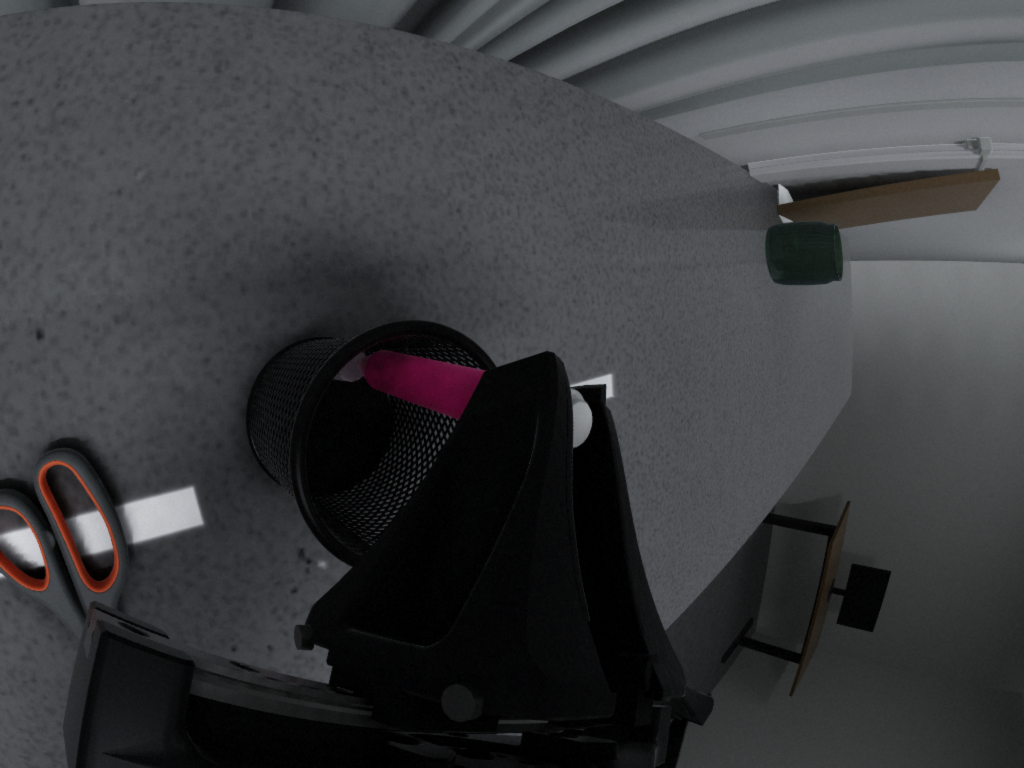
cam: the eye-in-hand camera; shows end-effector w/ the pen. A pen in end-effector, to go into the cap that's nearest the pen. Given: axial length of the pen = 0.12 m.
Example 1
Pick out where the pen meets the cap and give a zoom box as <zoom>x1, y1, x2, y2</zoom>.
<zoom>290, 330, 390, 430</zoom>
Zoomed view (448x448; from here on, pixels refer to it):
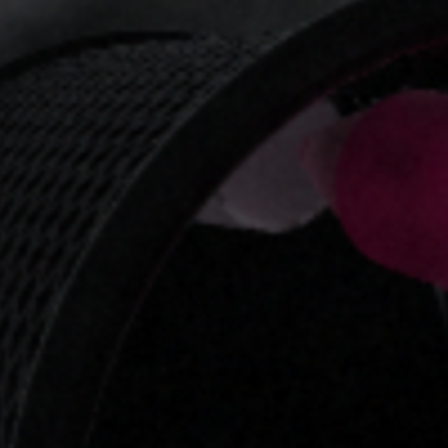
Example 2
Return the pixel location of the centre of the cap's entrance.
(275, 152)
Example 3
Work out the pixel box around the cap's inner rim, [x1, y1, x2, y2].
[210, 80, 339, 223]
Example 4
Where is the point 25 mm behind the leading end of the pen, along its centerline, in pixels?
(427, 184)
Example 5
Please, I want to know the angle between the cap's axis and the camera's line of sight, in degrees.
23.3°
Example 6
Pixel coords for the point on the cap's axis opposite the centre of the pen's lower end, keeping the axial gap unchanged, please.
(328, 157)
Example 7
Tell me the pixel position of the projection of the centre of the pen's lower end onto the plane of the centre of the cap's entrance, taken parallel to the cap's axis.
(258, 146)
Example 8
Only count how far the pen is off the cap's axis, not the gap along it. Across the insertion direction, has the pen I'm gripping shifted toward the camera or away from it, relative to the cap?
It has shifted toward the camera.
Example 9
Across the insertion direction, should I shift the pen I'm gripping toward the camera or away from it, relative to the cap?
I should shift it away from the camera.
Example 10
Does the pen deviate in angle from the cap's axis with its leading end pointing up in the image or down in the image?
up
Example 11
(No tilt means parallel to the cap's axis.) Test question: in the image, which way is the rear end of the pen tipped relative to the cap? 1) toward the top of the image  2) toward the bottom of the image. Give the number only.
2
